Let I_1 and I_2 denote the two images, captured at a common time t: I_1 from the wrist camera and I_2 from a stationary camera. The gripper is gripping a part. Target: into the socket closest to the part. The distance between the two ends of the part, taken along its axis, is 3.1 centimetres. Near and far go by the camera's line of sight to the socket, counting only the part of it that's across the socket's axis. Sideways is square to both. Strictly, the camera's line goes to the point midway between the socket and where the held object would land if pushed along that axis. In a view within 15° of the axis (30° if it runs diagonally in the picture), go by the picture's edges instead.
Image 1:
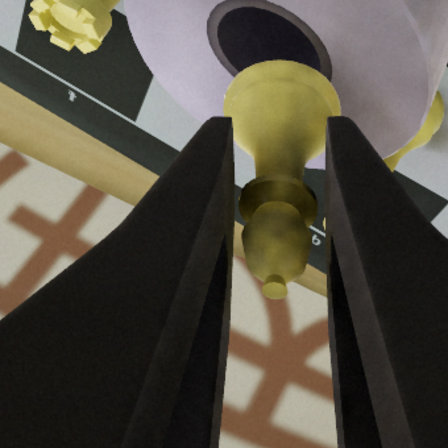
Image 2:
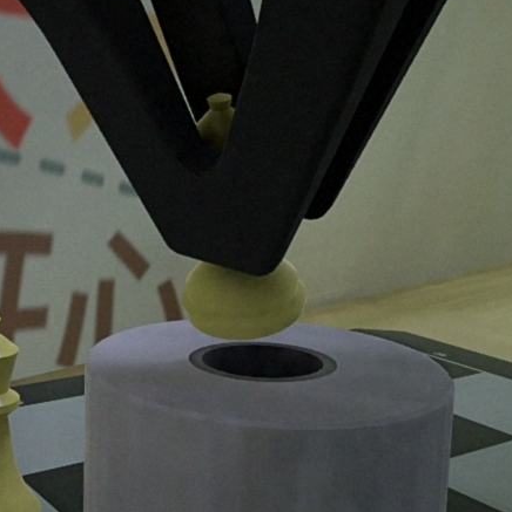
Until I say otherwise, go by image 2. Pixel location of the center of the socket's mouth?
(261, 360)
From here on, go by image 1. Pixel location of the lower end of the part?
(282, 103)
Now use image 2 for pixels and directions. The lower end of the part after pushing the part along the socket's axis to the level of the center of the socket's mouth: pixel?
(241, 370)
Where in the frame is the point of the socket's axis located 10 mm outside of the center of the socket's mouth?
(264, 293)
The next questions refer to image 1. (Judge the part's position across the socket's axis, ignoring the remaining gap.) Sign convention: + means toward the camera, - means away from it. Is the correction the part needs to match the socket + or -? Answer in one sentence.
The correction is -.
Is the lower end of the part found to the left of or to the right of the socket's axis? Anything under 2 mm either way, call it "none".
Right
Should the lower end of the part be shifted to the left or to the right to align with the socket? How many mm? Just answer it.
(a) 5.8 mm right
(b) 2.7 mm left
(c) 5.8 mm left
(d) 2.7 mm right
c
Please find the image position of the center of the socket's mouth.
(268, 51)
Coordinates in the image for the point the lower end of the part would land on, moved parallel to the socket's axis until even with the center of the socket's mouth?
(306, 60)
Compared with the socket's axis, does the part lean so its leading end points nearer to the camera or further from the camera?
Further
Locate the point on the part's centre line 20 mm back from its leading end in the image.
(281, 210)
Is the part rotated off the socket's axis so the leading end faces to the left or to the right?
Left
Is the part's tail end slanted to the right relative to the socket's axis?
Yes
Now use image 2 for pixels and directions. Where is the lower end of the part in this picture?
(244, 304)
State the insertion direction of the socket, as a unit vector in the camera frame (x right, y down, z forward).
[-0.01, 0.99, 0.14]
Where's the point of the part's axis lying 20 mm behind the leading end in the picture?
(234, 177)
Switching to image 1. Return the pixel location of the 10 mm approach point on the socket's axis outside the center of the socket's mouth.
(240, 95)
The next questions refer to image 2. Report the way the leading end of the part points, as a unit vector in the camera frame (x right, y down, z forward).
[0.16, 0.85, 0.50]
